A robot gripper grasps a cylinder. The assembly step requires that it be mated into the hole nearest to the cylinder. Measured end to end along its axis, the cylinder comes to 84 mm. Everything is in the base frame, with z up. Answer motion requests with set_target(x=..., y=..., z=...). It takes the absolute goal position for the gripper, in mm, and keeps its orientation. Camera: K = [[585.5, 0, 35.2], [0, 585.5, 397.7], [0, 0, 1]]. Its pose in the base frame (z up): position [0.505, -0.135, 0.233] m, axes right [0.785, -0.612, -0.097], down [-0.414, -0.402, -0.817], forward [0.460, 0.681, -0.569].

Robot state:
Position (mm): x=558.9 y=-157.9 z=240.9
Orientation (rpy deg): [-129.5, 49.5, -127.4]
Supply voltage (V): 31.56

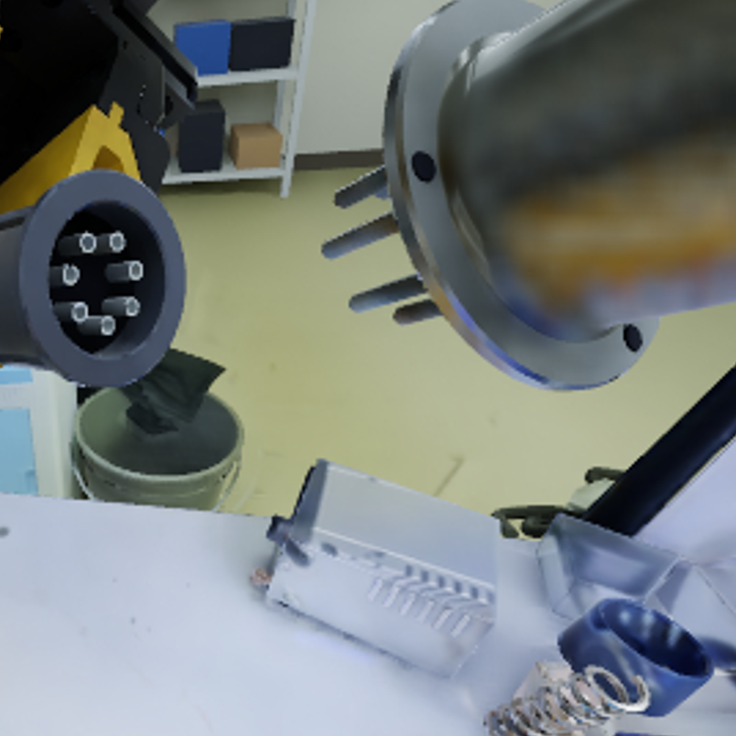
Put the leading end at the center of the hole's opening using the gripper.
set_target(x=556.7, y=-125.3, z=229.6)

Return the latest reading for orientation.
[-129.5, 49.5, -127.4]
